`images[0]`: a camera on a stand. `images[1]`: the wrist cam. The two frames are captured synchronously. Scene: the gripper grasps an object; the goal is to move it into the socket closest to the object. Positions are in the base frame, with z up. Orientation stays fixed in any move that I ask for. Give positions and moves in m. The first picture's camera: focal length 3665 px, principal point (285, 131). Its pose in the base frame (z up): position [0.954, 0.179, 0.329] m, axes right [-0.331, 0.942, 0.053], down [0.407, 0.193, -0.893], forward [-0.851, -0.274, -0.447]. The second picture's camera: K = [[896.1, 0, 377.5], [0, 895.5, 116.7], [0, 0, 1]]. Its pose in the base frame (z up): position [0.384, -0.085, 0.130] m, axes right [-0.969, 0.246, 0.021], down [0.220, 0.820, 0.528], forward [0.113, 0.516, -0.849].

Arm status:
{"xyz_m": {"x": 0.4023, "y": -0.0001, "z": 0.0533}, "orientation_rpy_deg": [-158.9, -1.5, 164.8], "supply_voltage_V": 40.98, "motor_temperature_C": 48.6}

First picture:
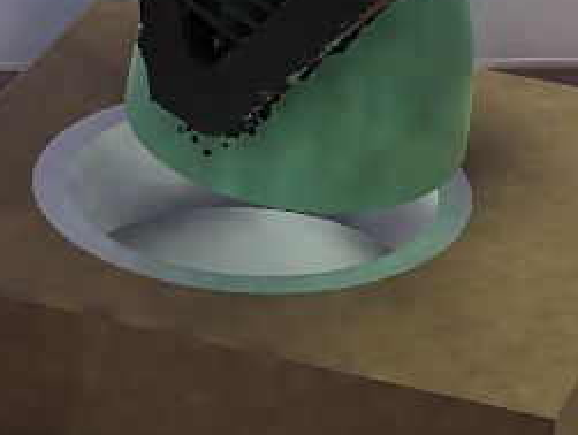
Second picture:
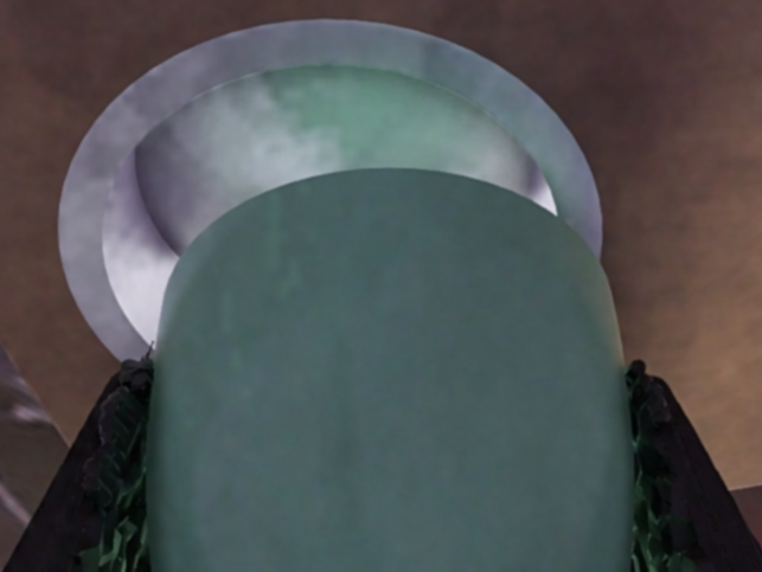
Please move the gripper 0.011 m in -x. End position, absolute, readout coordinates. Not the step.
{"x": 0.3913, "y": -0.0001, "z": 0.0533}
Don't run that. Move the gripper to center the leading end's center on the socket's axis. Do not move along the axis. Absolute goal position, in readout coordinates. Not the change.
{"x": 0.4088, "y": -0.0053, "z": 0.0533}
